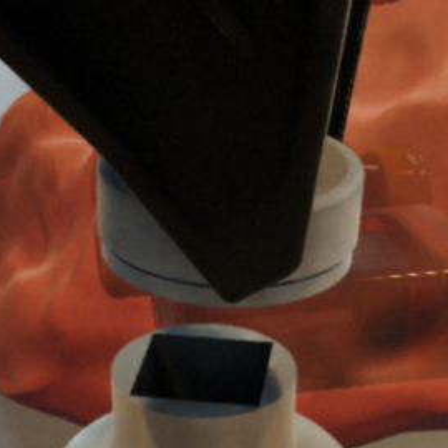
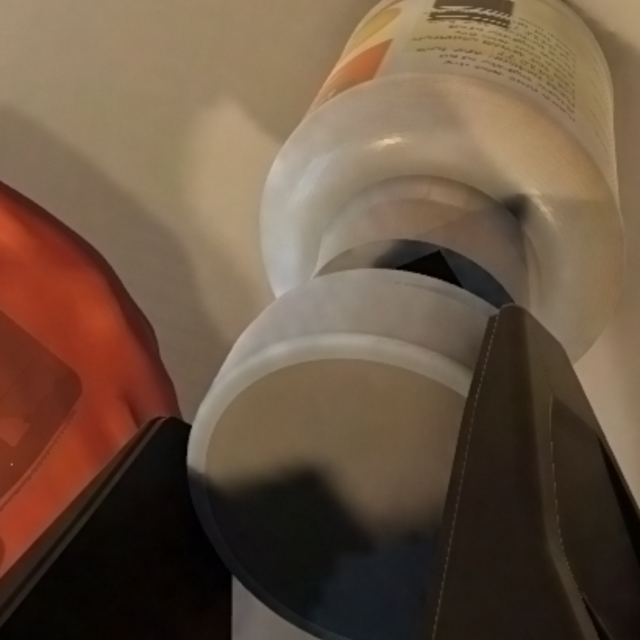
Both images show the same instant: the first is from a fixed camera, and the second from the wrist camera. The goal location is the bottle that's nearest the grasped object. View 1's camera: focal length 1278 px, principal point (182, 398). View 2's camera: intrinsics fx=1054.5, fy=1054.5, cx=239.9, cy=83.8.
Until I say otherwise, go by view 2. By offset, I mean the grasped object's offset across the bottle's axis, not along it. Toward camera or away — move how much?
6.2 mm away from the camera.
